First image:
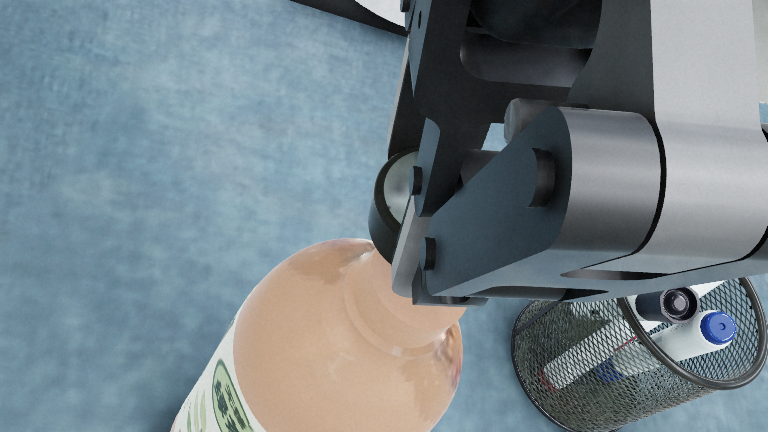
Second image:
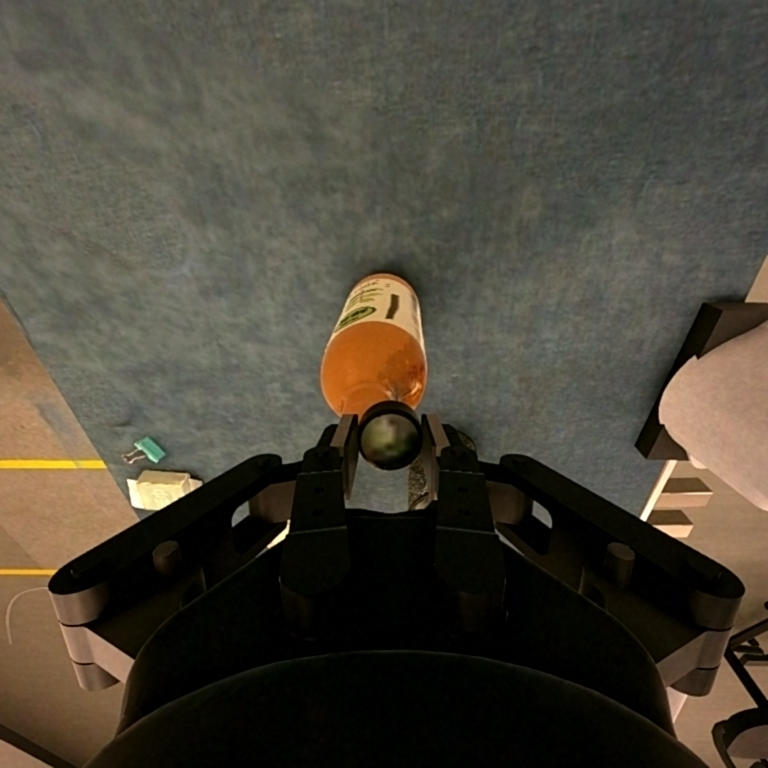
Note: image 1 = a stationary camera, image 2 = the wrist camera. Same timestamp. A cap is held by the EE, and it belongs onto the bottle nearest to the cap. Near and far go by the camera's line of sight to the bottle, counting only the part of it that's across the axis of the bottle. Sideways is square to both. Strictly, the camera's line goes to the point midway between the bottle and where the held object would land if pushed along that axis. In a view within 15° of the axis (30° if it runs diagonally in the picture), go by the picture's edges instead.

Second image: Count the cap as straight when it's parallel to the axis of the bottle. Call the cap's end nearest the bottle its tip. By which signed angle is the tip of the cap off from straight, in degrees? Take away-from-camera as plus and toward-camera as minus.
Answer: +16°

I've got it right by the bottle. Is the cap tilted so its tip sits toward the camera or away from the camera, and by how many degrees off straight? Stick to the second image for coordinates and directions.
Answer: Tip away from the camera, 16°

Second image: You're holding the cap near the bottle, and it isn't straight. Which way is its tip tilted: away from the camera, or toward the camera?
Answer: away

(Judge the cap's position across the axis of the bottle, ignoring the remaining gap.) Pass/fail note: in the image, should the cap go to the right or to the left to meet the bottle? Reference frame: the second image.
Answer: To the left
